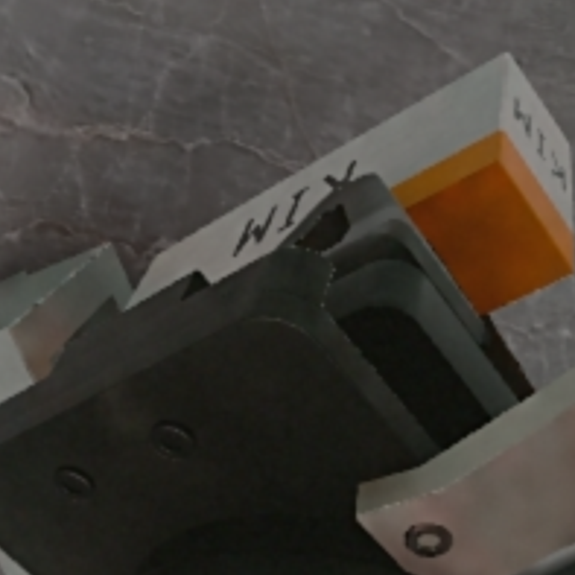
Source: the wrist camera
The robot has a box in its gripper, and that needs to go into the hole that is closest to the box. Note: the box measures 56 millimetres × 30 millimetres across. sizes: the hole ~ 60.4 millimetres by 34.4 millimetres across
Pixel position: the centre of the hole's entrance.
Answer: [110, 379]
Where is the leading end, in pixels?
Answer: [157, 350]
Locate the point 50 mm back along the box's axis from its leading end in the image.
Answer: [295, 279]
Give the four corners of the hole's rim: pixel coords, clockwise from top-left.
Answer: [112, 293], [158, 395], [108, 482], [48, 359]
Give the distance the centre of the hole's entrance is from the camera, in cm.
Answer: 26.5 cm
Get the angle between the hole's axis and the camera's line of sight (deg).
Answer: 68°
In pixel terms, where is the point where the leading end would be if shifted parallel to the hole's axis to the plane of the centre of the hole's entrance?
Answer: [119, 363]
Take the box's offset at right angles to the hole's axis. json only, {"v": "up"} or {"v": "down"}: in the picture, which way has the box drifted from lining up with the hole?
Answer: {"v": "up"}
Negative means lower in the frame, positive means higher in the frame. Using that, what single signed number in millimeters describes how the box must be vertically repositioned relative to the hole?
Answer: -3.2 mm
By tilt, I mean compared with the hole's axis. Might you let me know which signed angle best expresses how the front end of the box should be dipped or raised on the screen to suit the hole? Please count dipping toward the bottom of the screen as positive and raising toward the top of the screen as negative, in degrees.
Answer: -5°
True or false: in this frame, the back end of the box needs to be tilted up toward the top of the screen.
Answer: False
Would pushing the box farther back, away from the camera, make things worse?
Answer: Yes
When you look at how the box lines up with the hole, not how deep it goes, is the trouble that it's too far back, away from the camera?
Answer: Yes
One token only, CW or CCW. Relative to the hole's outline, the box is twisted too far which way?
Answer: CCW
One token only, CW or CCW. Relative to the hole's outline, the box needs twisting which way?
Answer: CW
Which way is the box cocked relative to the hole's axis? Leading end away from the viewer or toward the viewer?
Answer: away
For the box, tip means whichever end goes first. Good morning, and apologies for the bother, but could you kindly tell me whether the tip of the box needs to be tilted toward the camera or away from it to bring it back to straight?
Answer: Toward
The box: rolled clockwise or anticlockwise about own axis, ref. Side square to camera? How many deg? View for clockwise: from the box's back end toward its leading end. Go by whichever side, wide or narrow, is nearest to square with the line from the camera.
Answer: anticlockwise, 24°
